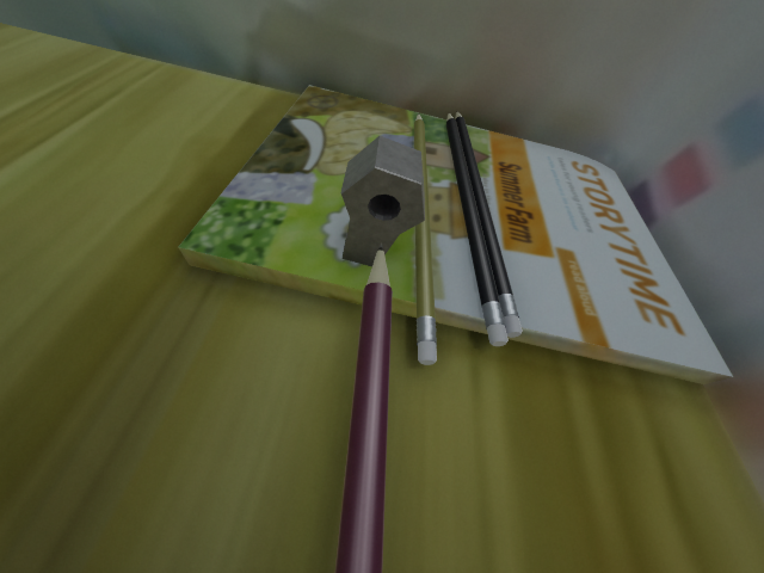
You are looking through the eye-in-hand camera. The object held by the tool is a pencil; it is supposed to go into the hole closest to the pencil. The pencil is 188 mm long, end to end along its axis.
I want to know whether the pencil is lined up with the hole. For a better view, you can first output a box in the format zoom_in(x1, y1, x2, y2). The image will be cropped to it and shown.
zoom_in(270, 140, 490, 360)
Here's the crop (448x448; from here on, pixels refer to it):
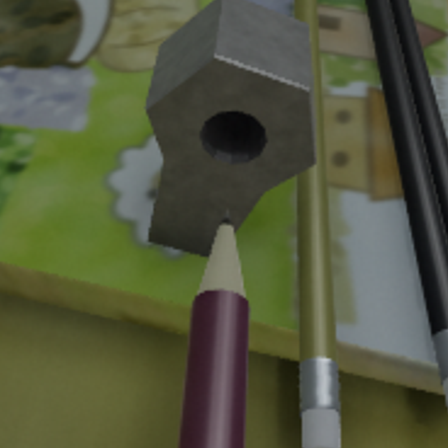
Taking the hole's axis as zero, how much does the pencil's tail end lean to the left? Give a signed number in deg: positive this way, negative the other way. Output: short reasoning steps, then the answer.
Leading end at [227, 207]
30 mm back along its center line: [214, 399]
If it were straight, that would be at [209, 397]
The difference has a component of 5.7 px to the right
At about 8.67 px/mm, that's 5.7 / 8.67 = 0.7 mm
Its tail end leans asin(0.7 / 30) = 1° that way, so its leading end points to the left
Answer: -1
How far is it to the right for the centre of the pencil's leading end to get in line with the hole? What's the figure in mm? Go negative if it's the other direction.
-0.2
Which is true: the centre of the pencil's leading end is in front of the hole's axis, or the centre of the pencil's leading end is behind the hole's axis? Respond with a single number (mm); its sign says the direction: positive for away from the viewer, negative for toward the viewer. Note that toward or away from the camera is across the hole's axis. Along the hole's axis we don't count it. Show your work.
Leading end at [227, 207], hole at [233, 138]
Gap along the axis ≈ 19.6 mm
Pushed straight in, it lands at [236, 120]
Its miss has a component of 17.9 px toward the viewer
Scale that way ≈ 4.84 px/mm
Offset = 17.9 / 4.84 = 3.7 mm
Answer: -3.7
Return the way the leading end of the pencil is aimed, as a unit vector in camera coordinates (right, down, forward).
[0.05, -0.83, 0.56]
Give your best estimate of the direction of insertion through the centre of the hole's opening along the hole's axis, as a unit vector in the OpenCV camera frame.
[0.07, -0.82, 0.57]
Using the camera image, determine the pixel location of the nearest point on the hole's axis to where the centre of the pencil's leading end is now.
[224, 224]
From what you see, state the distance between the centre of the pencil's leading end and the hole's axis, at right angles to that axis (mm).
3.7
